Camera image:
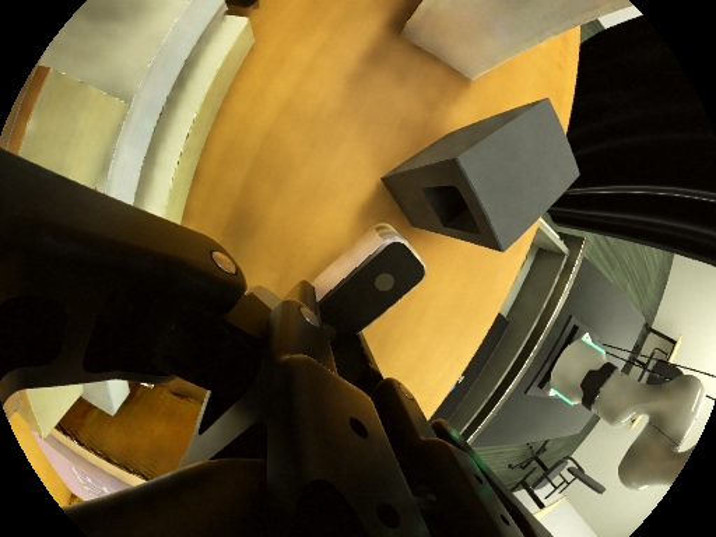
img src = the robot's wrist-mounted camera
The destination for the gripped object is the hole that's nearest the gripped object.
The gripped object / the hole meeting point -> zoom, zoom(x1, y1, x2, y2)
zoom(270, 100, 540, 370)
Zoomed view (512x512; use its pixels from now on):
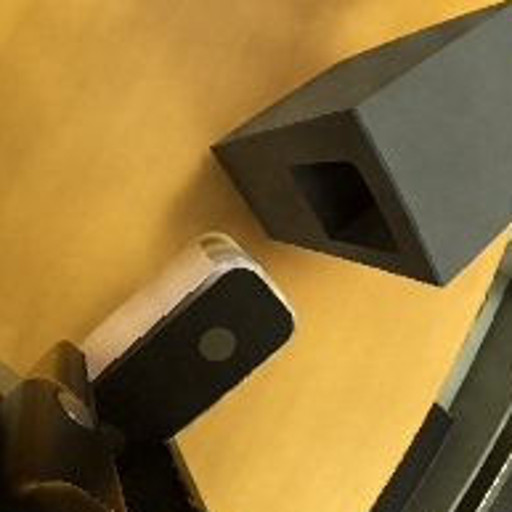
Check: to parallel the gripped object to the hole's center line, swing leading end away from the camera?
yes
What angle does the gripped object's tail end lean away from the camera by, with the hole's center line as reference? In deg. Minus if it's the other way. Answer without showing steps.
11
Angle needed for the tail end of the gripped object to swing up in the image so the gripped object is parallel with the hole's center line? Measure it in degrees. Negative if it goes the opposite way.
4
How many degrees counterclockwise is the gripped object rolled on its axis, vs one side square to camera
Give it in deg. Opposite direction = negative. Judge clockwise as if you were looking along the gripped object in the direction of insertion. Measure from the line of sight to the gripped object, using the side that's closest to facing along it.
-20
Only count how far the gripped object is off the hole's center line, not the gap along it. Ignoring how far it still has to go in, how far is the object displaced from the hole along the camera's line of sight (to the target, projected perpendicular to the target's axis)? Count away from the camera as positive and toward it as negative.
-2 mm
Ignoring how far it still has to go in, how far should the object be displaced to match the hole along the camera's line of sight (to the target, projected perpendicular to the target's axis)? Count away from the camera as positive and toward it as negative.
+2 mm
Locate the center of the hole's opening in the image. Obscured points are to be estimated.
(340,206)
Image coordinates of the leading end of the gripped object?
(259,268)
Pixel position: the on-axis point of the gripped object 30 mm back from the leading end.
(133,379)
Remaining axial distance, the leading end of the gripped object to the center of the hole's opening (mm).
20 mm
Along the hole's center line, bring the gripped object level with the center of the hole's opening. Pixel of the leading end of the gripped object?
(344,203)
